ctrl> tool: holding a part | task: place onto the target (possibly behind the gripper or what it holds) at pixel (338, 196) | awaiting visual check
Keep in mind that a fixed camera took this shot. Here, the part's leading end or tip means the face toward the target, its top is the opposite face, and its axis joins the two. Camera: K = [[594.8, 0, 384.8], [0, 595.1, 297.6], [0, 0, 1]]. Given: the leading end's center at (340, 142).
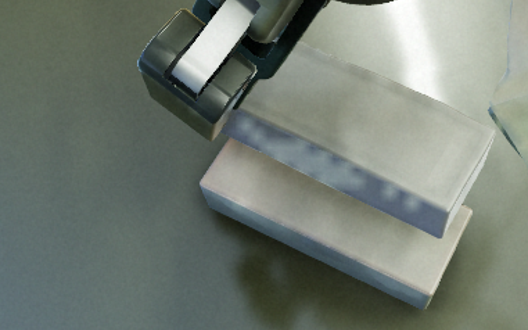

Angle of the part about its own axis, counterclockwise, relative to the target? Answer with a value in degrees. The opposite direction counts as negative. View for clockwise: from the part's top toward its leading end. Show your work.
Across its leading end, its midline runs from (225, 87) to (463, 201)
Matched to the target, that would run from (221, 92) to (466, 196)
So it's rolled about 3° clockwise
Answer: -3
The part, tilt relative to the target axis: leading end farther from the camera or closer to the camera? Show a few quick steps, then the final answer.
If it were straight, the part would be seen about 33° from end-on
It's seen about 36° from end-on
Its top leans 36 - 33 = 3° farther from the camera, so its leading end points closer to the camera
Answer: Closer
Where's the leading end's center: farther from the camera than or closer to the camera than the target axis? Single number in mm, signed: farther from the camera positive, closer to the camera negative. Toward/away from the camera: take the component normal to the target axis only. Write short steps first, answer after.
Leading end at (340, 142), target at (338, 196)
Gap along the axis ≈ 11.4 mm
Pushed straight on, it lands at (340, 155)
Its miss has a component of 40.7 px farther from the camera
Scale that way ≈ 1.81 px/mm
Offset = 40.7 / 1.81 = 22.5 mm
Answer: +22.5
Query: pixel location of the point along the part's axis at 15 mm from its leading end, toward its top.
(339, 122)
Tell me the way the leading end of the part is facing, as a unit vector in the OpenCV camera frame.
[-0.05, 0.37, 0.93]
